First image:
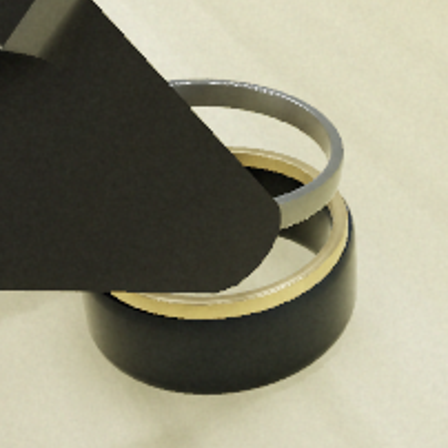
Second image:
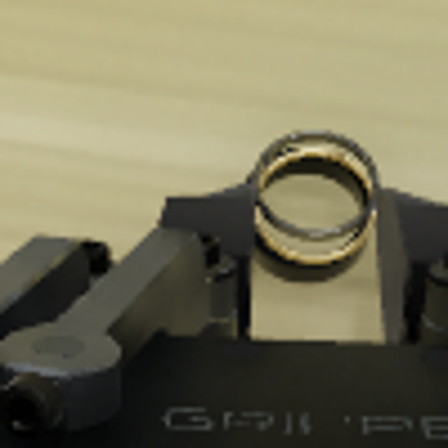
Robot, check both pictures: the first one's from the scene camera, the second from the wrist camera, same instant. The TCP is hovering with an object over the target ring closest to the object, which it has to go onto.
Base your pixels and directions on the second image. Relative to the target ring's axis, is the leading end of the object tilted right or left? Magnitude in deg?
Left, 1.1 deg
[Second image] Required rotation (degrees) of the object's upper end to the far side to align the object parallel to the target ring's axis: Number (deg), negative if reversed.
-7.3
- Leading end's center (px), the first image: (208, 164)
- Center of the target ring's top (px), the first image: (215, 215)
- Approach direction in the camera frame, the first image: [0.02, 0.85, 0.53]
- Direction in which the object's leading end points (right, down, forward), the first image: [-0.09, 0.87, 0.48]
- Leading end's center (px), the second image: (315, 188)
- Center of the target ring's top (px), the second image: (314, 201)
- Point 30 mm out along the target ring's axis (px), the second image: (319, 112)
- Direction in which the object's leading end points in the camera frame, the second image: [0.03, 0.67, 0.75]
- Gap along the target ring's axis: 5.0 mm
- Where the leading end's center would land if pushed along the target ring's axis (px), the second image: (314, 202)
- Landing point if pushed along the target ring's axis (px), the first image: (214, 216)
